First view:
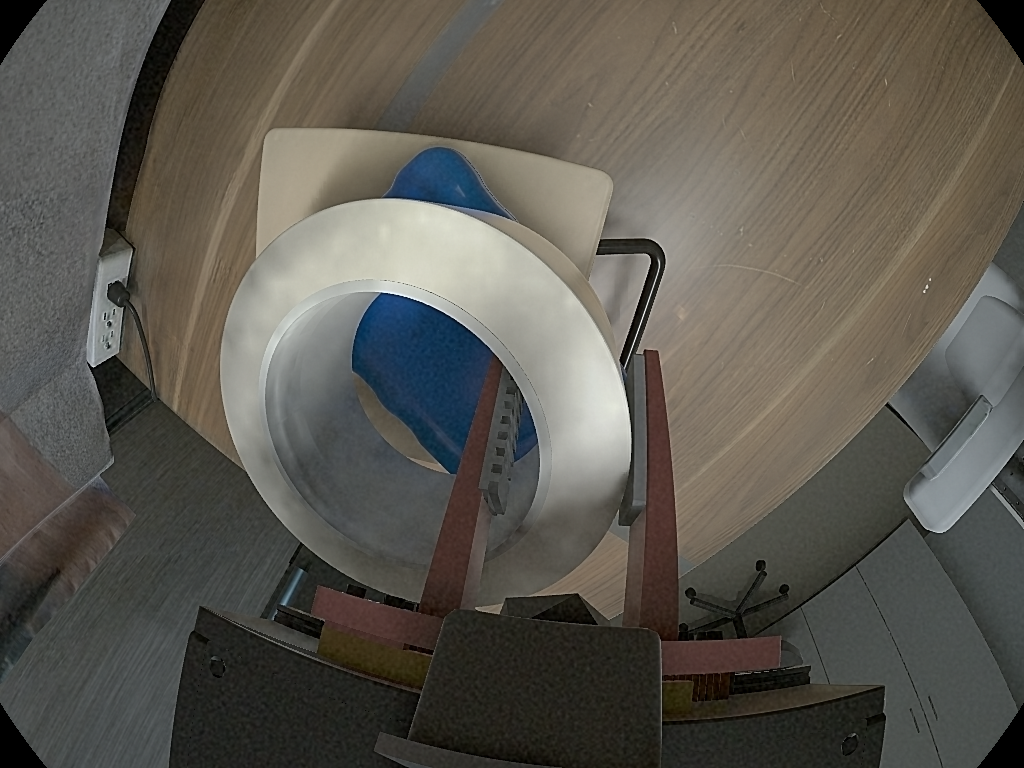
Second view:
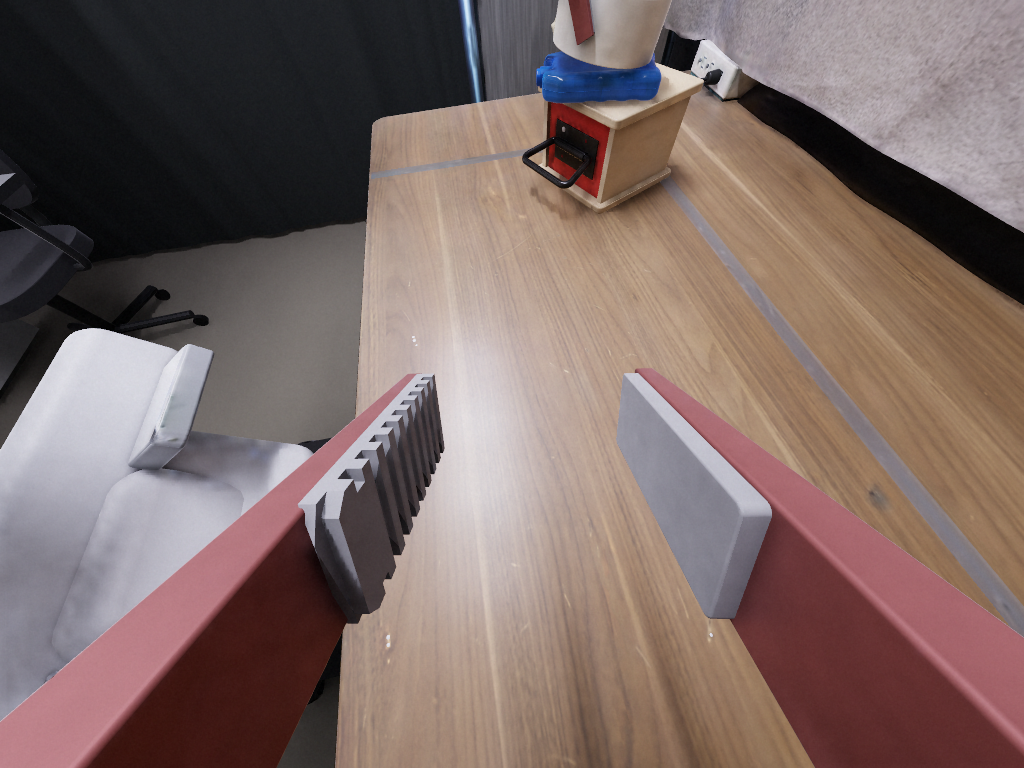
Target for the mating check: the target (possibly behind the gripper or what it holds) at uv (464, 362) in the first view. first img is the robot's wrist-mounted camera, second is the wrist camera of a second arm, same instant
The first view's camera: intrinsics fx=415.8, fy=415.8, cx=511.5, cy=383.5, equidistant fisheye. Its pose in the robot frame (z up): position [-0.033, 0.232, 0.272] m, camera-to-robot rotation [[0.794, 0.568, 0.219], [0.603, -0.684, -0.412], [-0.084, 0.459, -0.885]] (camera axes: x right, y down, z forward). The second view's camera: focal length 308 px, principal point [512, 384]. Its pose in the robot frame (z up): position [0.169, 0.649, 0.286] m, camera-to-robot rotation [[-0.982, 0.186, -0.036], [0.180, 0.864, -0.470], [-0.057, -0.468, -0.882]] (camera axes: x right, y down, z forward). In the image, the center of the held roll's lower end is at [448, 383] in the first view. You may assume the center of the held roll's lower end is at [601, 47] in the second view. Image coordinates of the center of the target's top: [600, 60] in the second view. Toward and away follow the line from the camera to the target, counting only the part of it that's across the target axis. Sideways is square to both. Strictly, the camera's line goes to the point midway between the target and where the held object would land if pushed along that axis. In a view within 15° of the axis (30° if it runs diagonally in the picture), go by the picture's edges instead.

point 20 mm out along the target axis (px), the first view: [452, 388]
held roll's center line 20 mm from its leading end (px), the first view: [427, 406]
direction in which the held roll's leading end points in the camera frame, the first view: [0.18, -0.35, 0.92]
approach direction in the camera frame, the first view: [0.08, -0.46, 0.88]
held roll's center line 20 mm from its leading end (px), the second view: [607, 21]
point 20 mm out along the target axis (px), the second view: [604, 35]
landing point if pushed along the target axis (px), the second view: [599, 58]
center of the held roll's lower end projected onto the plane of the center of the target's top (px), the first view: [453, 372]

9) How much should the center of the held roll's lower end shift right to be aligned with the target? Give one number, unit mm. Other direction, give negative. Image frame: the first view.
2

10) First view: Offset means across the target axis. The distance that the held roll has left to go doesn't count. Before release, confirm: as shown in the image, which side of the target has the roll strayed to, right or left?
Left

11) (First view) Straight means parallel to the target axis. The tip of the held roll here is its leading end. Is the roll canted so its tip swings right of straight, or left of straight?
Right

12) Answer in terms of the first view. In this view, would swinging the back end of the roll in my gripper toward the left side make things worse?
Yes

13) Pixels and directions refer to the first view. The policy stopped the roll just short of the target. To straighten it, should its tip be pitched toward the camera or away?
Its tip should be pitched toward the camera.

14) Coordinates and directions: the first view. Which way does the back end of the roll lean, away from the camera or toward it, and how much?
Toward the camera, 3.4 degrees.

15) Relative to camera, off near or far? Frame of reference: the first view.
Far

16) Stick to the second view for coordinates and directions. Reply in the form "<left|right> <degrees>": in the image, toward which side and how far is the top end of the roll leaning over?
right 8.6

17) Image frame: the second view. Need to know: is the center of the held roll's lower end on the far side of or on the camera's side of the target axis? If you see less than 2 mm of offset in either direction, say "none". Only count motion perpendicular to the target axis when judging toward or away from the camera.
far side

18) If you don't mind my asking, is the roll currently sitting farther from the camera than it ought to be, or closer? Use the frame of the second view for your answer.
farther
